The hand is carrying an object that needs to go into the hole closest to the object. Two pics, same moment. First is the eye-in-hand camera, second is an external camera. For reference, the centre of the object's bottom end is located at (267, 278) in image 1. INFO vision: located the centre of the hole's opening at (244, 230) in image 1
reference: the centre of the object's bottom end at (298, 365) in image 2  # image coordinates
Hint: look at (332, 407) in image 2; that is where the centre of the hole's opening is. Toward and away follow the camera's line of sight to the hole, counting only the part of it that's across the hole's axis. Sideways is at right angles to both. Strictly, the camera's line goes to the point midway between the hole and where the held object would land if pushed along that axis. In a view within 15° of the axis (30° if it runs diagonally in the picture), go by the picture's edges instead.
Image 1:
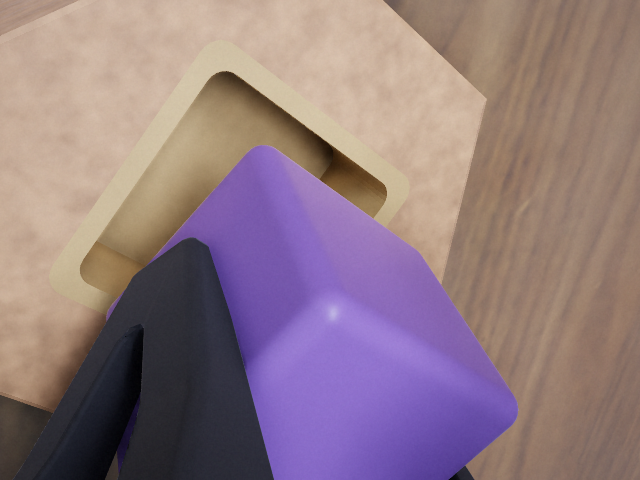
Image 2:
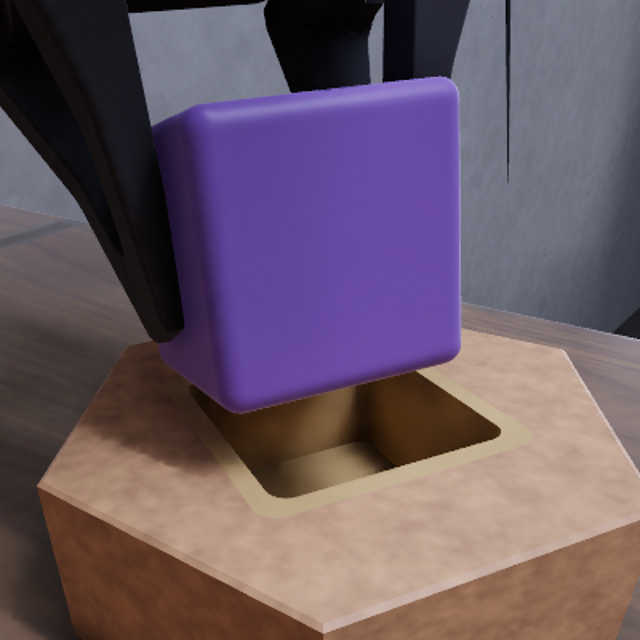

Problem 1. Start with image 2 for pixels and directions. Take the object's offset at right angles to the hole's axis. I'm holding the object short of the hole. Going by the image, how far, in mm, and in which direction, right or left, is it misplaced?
6 mm, left
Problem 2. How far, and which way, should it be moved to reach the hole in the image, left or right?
6 mm right
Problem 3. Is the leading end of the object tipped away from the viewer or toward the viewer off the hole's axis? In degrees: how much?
10° toward
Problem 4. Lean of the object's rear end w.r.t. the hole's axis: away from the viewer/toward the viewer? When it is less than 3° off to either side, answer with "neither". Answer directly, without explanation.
away
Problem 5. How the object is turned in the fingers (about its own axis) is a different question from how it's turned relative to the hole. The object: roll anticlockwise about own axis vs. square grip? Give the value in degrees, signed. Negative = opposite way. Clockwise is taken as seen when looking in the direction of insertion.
1
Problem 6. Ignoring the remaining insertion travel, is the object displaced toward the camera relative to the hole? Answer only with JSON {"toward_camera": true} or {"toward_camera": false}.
{"toward_camera": false}
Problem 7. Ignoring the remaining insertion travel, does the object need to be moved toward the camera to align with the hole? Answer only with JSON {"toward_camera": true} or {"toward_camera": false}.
{"toward_camera": true}
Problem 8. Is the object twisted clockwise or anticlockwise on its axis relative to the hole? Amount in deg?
1° clockwise
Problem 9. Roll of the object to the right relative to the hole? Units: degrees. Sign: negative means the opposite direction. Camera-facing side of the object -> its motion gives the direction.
-1
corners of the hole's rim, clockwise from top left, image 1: (220, 62), (393, 191), (263, 366), (71, 276)
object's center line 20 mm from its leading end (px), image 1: (296, 356)
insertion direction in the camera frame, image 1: [-0.40, -0.40, 0.82]
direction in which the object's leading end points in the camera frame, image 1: [-0.27, -0.56, 0.78]
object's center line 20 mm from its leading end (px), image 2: (286, 250)
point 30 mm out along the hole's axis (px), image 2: (337, 243)
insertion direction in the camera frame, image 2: [0.06, 0.83, 0.55]
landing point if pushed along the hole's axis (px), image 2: (298, 404)
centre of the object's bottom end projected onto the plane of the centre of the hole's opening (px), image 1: (252, 259)
